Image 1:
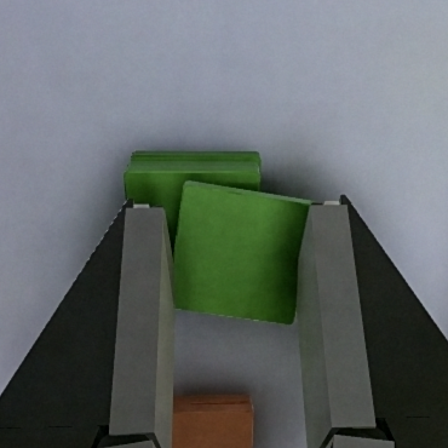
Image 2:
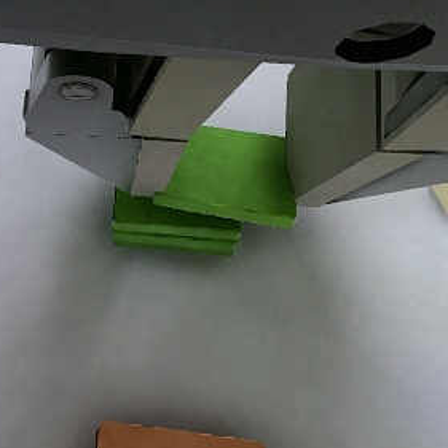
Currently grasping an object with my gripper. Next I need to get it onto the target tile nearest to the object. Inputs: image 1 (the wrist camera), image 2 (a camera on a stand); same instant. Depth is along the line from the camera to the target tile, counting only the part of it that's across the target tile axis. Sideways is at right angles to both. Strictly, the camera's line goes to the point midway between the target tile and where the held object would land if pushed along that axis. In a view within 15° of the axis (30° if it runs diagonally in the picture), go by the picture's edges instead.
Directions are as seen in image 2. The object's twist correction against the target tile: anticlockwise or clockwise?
The twist correction is anticlockwise.
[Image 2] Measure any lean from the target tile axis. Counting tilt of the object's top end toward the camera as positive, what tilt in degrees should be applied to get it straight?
6°
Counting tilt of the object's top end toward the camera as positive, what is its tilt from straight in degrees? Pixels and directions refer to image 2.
-6°
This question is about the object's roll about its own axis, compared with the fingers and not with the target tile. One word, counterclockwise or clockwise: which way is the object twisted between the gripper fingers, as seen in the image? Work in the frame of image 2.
clockwise
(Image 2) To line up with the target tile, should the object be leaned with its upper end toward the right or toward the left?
Its upper end should be leaned toward the right.
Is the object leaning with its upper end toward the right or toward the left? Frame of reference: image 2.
Its upper end is leaning toward the left.
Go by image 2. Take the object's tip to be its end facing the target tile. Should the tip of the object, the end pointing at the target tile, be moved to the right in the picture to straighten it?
No
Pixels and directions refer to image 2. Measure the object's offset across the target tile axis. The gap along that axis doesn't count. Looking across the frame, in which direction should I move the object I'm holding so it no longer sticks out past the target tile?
To the left.
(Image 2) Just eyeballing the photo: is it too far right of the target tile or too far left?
It's too far right.
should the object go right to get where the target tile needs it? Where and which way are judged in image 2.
no
